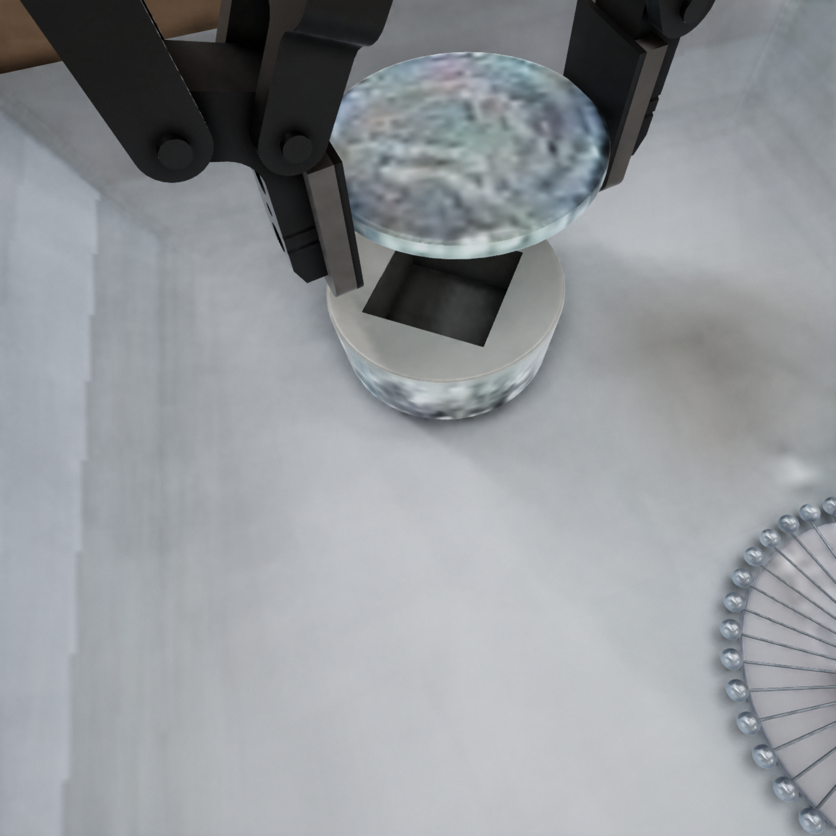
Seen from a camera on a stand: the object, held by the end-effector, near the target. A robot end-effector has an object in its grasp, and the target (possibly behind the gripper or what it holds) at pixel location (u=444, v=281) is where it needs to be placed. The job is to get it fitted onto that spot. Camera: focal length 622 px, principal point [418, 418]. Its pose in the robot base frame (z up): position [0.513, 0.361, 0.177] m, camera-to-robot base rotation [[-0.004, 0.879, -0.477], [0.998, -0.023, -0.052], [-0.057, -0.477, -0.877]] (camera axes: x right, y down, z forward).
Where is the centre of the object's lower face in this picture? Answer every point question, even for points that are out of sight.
[459, 154]

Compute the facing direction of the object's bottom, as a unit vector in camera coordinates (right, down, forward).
[0.06, 0.50, 0.87]

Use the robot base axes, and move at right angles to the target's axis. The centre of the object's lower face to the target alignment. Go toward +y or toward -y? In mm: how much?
4.1 mm -y

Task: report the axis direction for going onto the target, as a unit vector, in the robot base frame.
[0.00, 0.00, -1.00]

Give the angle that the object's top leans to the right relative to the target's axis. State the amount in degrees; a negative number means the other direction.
0

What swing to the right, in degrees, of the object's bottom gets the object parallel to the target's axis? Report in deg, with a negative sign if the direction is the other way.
0

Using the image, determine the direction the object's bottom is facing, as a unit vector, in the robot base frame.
[0.02, 0.00, -1.00]

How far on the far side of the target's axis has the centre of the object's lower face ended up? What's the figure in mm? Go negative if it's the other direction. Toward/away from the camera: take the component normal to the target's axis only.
+12.9

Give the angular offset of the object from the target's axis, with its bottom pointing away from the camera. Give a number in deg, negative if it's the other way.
-1

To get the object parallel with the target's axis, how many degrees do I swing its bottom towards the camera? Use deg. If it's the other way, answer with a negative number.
-1

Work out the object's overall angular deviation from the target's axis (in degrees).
1
